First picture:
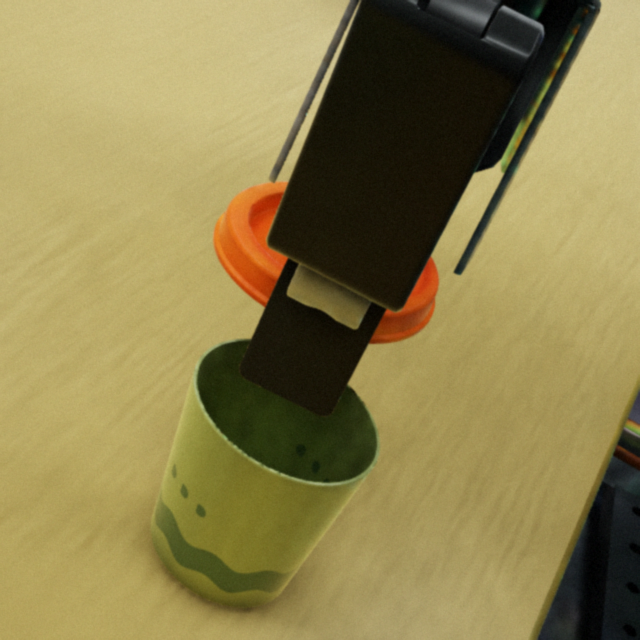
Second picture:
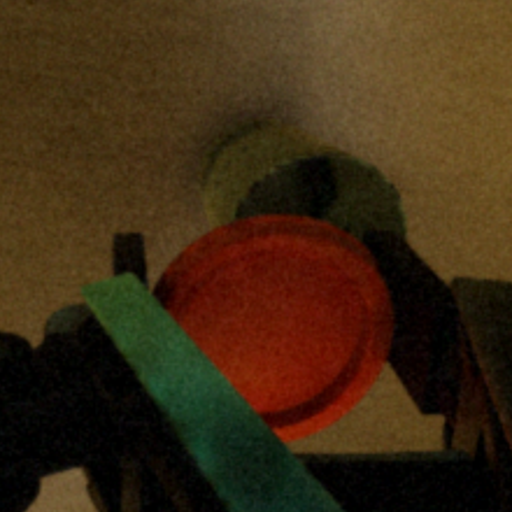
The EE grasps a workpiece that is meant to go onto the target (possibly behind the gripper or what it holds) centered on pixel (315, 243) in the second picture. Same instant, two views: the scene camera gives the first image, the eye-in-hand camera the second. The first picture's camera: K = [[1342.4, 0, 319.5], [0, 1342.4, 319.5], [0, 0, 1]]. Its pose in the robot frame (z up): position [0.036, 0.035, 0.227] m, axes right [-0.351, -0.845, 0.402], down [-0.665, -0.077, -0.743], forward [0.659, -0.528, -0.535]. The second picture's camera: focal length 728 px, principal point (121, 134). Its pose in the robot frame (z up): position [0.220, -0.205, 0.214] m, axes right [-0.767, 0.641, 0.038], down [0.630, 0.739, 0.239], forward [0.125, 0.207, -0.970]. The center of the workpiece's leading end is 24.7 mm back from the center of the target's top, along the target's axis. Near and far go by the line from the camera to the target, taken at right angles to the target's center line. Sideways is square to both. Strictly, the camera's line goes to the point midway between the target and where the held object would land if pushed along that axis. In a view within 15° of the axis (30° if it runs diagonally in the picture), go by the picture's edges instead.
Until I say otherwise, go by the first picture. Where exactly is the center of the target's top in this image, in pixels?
(288, 408)
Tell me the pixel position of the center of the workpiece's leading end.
(323, 271)
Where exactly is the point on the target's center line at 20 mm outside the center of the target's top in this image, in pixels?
(325, 341)
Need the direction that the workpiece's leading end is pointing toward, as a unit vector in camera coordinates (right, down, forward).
[-0.33, 0.77, 0.54]
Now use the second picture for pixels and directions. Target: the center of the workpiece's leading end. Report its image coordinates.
(265, 324)
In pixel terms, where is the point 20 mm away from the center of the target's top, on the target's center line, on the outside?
(343, 278)
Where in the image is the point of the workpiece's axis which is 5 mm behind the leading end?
(271, 338)
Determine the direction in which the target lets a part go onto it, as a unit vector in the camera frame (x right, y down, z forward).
[-0.04, -0.24, 0.97]
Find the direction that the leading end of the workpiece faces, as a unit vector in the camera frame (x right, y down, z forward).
[-0.05, -0.31, 0.95]
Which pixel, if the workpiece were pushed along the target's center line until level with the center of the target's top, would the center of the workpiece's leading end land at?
(242, 275)
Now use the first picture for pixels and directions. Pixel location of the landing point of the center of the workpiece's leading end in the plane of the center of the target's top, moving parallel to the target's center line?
(280, 352)
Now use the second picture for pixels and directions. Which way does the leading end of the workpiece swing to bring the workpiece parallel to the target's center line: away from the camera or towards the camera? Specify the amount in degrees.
3.8° away
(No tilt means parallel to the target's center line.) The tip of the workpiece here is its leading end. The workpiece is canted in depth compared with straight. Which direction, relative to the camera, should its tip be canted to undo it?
Away from the camera
